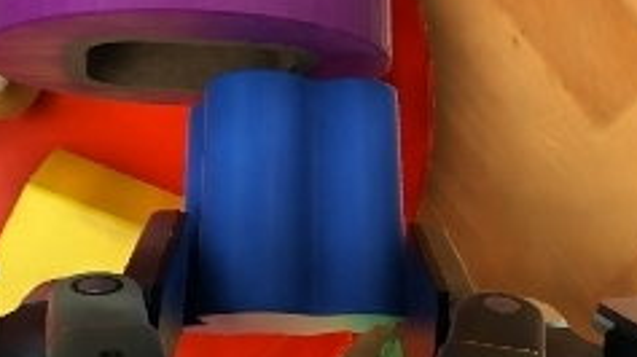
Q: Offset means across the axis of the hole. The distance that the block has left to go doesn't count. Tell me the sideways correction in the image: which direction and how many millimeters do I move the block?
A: Left, 19 mm
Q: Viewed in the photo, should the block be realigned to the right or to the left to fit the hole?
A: Left
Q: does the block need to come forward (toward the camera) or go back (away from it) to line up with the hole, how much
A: forward, 5 mm
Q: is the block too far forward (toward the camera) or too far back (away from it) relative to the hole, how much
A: too far back, 5 mm
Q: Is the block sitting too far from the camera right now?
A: Yes
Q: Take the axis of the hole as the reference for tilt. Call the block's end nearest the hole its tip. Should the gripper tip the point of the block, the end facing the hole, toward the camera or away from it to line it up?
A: Toward the camera
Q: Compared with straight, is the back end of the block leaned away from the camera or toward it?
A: Toward the camera
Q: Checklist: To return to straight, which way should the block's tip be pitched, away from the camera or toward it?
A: The tip should be pitched 7° toward the camera.
